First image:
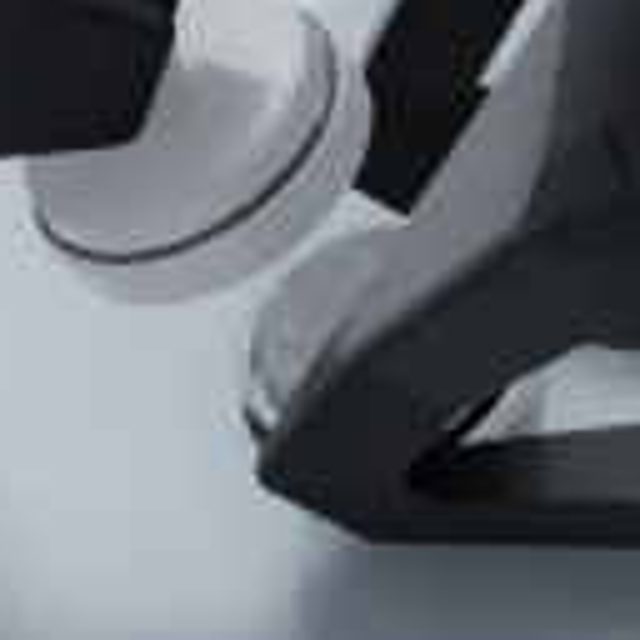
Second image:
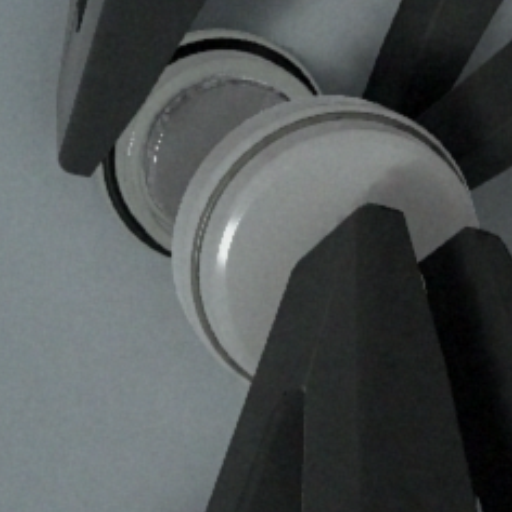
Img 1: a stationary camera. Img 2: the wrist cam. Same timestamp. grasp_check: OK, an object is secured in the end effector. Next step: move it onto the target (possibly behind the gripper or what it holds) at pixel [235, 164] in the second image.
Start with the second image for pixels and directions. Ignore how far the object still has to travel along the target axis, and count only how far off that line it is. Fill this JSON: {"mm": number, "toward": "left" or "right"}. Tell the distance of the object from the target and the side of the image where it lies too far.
{"mm": 1, "toward": "right"}
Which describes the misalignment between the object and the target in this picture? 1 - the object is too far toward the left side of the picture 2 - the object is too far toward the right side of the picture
2
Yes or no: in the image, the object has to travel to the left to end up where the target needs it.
Yes
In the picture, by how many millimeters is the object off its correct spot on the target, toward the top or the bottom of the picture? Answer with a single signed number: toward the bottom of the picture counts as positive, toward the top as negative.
+2 mm
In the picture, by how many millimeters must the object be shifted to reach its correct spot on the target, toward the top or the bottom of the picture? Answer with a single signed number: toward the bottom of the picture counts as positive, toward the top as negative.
-2 mm
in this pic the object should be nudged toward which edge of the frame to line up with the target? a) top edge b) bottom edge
a
